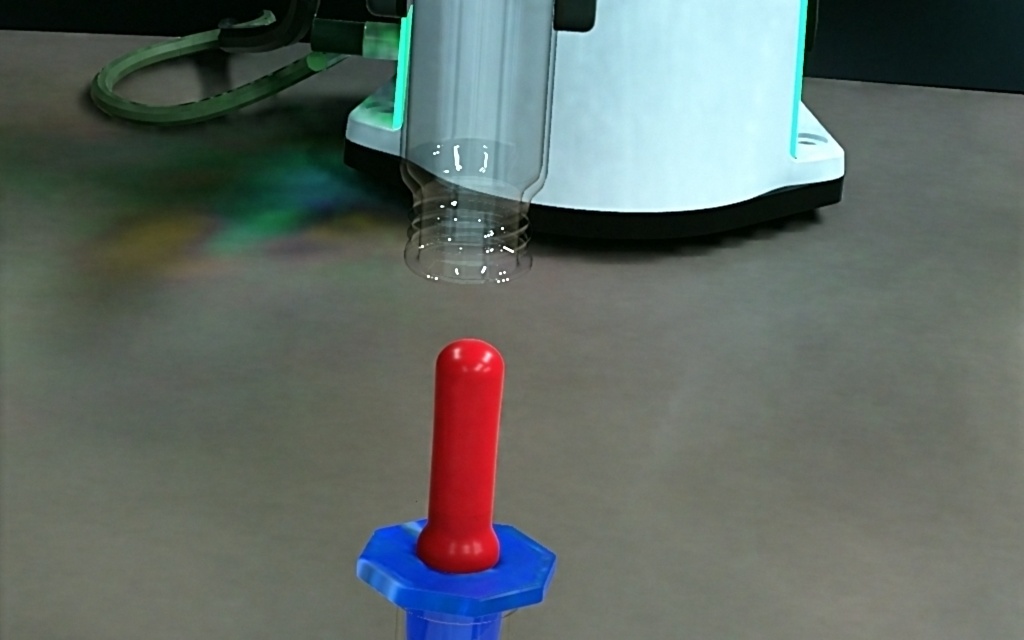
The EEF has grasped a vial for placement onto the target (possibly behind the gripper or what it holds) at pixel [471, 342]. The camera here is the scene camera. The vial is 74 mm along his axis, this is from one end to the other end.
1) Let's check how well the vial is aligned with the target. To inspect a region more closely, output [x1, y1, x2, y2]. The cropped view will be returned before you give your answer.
[320, 80, 650, 410]
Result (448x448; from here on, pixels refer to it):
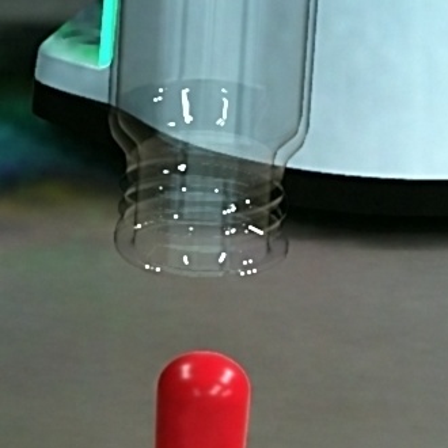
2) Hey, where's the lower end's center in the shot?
(200, 251)
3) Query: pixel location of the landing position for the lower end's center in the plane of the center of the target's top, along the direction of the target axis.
(193, 362)
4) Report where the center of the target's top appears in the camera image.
(205, 356)
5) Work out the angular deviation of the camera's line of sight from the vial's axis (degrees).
68
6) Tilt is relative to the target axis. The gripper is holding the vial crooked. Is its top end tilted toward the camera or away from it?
toward
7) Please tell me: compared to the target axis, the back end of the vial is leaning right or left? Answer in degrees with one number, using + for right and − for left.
0
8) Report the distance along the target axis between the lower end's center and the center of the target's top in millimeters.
15.9 mm
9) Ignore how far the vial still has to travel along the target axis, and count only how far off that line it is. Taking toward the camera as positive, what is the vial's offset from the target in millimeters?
2.9 mm
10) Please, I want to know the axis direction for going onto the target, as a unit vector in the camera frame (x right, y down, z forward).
[-0.07, 0.94, 0.34]
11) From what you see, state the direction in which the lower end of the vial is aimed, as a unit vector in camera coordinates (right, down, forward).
[-0.06, 0.92, 0.39]
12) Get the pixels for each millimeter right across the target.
7.4
